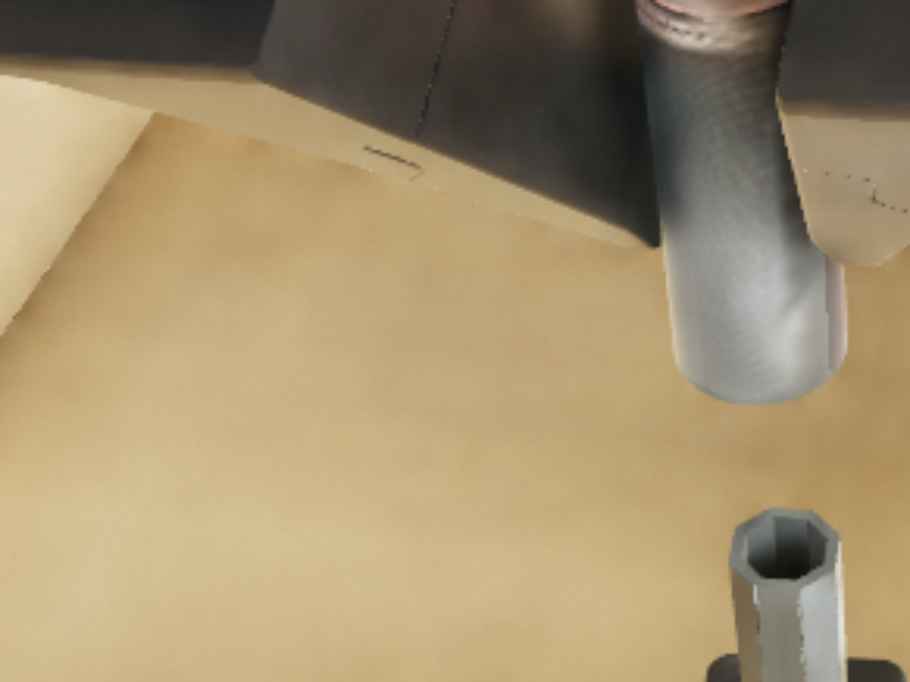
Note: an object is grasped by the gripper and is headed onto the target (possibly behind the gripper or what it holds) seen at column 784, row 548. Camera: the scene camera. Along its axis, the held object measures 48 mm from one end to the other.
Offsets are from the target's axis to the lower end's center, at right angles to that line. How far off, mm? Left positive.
0.9 mm
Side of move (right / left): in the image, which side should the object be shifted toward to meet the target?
Right
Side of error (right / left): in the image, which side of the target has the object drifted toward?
Left
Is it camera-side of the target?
Yes.
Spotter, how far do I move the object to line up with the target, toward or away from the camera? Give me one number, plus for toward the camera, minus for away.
-3.1 mm
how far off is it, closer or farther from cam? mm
closer, 3.1 mm
